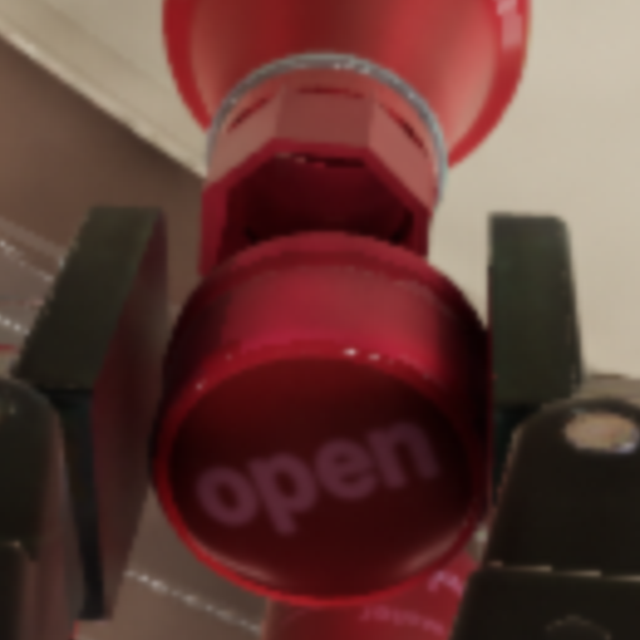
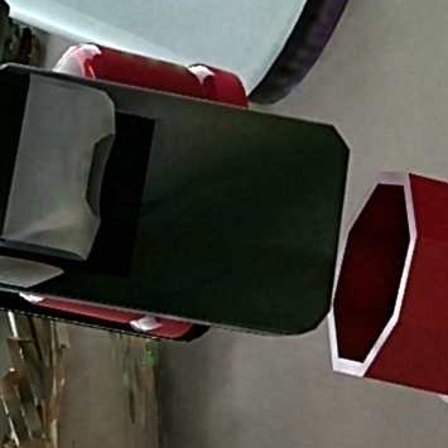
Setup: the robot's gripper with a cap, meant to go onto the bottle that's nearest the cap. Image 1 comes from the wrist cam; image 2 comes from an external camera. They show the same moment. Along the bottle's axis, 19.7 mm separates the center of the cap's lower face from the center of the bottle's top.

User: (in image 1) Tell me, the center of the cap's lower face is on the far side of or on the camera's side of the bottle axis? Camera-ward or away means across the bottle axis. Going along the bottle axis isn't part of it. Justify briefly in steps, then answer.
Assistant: Image 1: leading end at [330, 376], bottle at [313, 244]
Image 2: leading end at [199, 203], bottle at [370, 272]
Let g be the gap along the axis, d the offset away from image 1's camera, and s the offset to the right in image 1
s ≈ 3.1 mm
In image 1 it looks 11.7 mm out along the axis: 0.47 g + 0.89 d - 0.02 s = 11.7
In image 2 it looks 19.6 mm out along the axis: 0.94 g + 0.34 s = 19.6
Solving: g = 19.7 mm, d = 2.8 mm
=> far side
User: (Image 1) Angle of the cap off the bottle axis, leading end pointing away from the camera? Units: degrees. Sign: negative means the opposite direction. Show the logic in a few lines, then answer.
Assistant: If it were straight, the cap would be seen about 32° from end-on
It's seen about 31° from end-on
Its tail end leans 32 - 31 = 1° towards the camera, so its leading end points away from the camera
=> 1
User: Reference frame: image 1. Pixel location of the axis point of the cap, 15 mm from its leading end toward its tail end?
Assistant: [321, 466]
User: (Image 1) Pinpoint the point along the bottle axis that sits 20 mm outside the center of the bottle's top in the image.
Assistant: [299, 346]
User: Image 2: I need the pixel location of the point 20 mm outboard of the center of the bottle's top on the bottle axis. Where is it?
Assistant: [198, 232]
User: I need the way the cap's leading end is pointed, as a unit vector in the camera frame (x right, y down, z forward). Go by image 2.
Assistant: [0.90, 0.22, 0.39]
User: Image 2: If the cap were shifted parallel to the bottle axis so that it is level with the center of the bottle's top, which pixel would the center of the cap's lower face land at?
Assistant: [367, 244]
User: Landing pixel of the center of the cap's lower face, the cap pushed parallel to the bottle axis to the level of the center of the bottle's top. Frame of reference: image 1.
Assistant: [341, 273]
